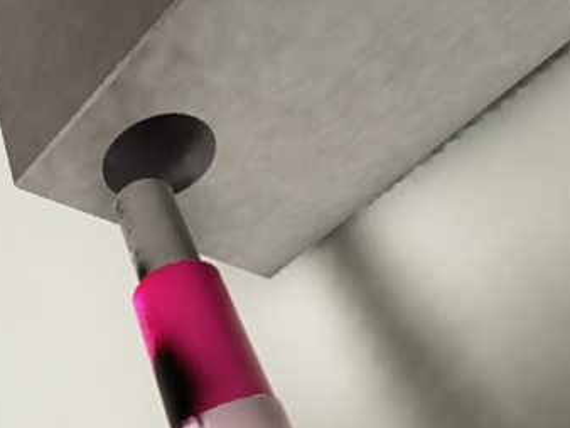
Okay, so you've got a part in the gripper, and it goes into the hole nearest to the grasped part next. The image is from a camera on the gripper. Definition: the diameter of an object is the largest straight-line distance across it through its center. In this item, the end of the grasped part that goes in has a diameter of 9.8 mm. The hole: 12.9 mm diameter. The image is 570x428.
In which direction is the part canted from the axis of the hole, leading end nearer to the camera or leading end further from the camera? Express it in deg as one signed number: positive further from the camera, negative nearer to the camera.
2
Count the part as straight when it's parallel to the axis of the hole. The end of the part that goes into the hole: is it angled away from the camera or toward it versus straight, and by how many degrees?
Away from the camera, 2°
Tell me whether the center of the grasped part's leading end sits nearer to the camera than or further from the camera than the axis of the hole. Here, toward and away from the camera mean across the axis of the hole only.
Further
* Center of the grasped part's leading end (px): [142, 197]
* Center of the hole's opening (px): [160, 160]
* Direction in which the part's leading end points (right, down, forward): [-0.32, -0.75, 0.58]
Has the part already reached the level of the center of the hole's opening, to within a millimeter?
Yes
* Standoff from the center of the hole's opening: 0.2 mm
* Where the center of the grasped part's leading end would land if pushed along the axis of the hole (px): [141, 196]
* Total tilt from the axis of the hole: 2°
